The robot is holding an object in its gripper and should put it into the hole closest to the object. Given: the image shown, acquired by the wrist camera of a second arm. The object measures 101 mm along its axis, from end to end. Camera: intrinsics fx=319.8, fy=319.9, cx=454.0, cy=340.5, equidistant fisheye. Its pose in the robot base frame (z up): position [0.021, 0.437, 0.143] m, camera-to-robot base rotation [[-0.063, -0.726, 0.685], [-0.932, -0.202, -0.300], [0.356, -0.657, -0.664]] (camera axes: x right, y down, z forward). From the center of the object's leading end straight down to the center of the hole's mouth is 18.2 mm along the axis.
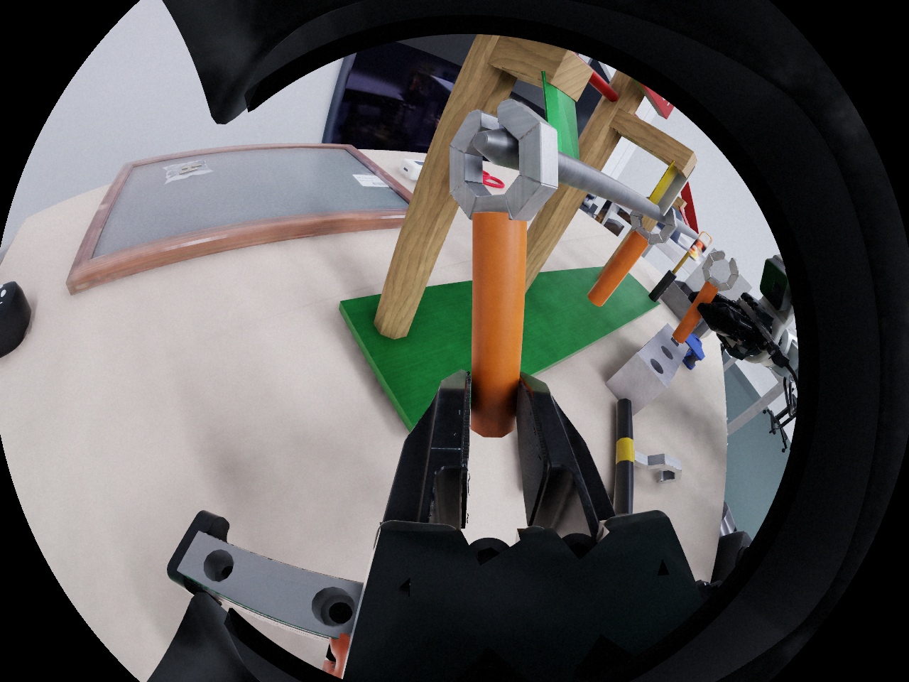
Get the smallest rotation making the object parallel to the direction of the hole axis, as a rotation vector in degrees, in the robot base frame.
[13, -3, 0]

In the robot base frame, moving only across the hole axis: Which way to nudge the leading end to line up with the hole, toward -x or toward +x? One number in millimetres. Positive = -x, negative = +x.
4

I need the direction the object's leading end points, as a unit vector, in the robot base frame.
[-0.04, -0.22, -0.97]

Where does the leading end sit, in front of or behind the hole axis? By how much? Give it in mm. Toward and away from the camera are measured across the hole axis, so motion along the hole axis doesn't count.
Hard to tell from this view: somewhere between 1 mm behind and 15 mm behind. I'd look again from closer, or from another side.

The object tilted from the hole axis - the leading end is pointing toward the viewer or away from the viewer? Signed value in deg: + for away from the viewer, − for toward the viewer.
10

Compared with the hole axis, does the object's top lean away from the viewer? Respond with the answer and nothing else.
no
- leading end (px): [678, 338]
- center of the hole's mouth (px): [667, 352]
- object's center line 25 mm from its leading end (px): [690, 319]
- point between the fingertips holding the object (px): [694, 301]
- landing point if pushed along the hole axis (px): [666, 350]
